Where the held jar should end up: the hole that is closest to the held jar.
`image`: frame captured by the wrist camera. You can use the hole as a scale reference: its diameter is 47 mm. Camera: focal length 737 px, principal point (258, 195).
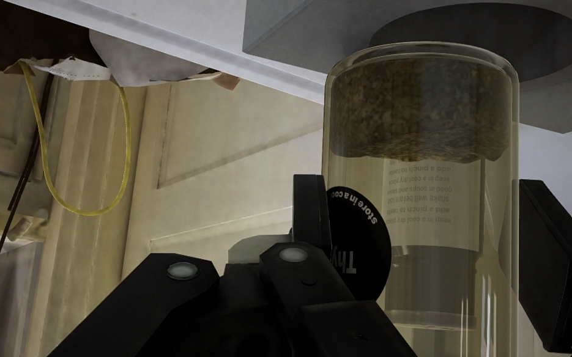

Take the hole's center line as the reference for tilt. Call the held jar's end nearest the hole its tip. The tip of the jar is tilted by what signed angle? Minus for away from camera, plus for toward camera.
+4.3°
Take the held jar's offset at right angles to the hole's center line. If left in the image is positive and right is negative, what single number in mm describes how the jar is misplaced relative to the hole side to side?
+11.7 mm
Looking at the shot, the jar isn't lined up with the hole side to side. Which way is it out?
Left
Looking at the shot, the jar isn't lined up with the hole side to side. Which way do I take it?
Right
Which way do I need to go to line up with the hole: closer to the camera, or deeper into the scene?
Closer to the camera.
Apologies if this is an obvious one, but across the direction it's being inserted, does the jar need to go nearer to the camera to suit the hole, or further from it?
nearer
